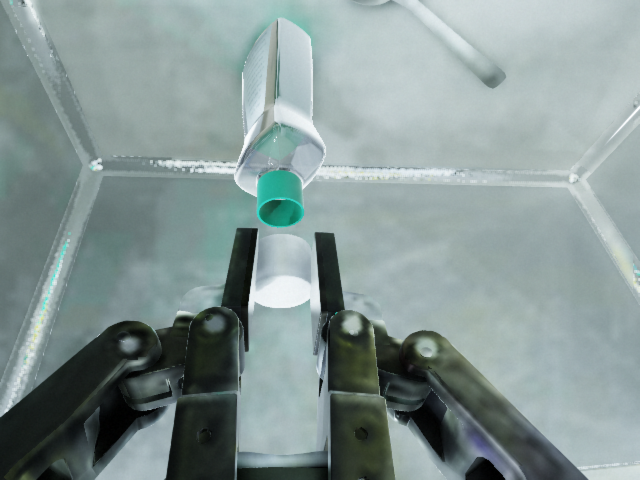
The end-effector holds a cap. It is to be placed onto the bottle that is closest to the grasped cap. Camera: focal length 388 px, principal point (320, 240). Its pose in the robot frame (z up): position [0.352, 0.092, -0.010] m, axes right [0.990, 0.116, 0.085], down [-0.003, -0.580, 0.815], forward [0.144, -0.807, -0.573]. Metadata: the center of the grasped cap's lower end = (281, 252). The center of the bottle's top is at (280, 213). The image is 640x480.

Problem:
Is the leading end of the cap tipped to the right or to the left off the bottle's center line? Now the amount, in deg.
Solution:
0 degrees
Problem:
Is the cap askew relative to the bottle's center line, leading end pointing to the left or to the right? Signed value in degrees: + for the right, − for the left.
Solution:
0
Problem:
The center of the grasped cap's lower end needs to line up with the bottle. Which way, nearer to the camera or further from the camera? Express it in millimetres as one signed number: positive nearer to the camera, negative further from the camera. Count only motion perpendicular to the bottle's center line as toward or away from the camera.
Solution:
-3
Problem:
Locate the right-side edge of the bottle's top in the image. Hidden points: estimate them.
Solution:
(304, 212)
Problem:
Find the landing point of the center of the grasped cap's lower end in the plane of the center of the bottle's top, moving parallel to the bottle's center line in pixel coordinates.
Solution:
(279, 208)
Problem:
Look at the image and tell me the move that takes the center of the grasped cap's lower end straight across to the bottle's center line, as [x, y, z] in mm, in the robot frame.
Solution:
[0.5, -2.9, 0.0]
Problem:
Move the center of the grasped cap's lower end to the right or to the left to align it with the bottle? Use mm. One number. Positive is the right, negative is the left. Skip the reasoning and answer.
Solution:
0
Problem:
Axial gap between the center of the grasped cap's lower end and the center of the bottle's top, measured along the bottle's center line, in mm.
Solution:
22 mm
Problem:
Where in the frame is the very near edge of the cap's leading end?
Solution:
(280, 233)
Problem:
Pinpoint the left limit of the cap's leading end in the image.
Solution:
(250, 253)
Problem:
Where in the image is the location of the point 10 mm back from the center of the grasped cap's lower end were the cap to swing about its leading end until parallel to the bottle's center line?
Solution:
(282, 275)
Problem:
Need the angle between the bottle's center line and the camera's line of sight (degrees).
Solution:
51 degrees
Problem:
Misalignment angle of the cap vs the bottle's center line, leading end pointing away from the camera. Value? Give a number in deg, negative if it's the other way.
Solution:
3
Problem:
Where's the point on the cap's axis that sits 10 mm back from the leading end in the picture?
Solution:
(281, 274)
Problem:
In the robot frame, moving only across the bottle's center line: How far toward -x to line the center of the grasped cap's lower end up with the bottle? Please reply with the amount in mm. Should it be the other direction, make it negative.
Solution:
0
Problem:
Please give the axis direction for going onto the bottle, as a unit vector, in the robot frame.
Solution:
[0.00, 0.00, -1.00]
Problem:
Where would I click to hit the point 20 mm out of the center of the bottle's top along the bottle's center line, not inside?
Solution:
(282, 252)
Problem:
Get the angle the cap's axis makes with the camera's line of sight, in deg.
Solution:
53 degrees
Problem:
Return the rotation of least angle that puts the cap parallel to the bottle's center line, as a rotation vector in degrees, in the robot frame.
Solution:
[3, 1, 0]
